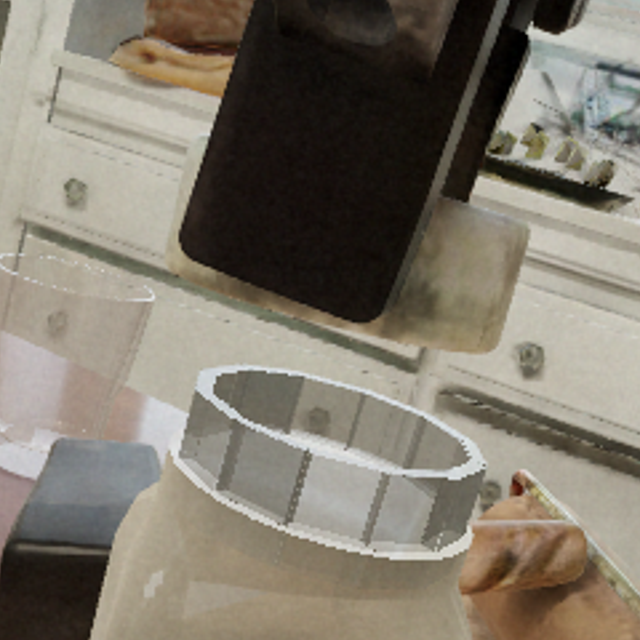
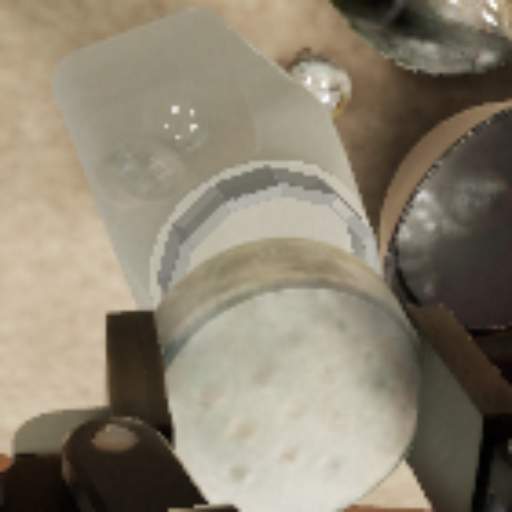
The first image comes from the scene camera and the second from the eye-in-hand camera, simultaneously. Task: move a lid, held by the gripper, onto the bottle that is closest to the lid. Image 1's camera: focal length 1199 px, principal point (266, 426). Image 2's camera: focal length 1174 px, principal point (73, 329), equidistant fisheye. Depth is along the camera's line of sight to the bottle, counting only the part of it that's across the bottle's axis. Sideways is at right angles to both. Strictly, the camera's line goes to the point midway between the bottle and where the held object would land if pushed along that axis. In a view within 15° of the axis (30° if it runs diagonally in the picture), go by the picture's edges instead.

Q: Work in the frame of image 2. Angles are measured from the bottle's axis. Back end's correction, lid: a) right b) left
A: a

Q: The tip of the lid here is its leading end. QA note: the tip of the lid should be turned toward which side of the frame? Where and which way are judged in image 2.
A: Left

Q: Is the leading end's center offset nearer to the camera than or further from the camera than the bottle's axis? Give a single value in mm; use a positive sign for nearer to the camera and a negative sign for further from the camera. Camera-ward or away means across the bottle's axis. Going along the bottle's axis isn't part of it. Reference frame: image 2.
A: -3

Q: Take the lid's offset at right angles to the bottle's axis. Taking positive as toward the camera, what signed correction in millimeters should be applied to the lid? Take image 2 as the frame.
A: +3 mm

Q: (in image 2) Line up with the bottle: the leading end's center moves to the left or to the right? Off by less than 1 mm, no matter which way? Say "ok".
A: right

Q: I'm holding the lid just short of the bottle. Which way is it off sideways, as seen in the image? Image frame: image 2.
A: Left.
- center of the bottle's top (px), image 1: (340, 416)
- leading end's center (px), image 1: (327, 308)
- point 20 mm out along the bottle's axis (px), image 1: (390, 251)
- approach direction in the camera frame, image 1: [-0.26, 0.92, 0.28]
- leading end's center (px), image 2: (272, 357)
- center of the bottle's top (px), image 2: (278, 291)
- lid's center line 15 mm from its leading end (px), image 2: (290, 411)
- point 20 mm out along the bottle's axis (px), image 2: (313, 349)
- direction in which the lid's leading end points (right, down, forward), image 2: [-0.02, -0.48, 0.88]
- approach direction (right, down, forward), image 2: [-0.10, -0.44, 0.89]
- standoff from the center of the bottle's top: 11 mm
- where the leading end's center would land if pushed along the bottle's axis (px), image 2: (255, 325)
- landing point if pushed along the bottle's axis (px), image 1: (301, 395)

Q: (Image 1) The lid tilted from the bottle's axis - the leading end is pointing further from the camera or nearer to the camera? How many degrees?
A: nearer, 5°
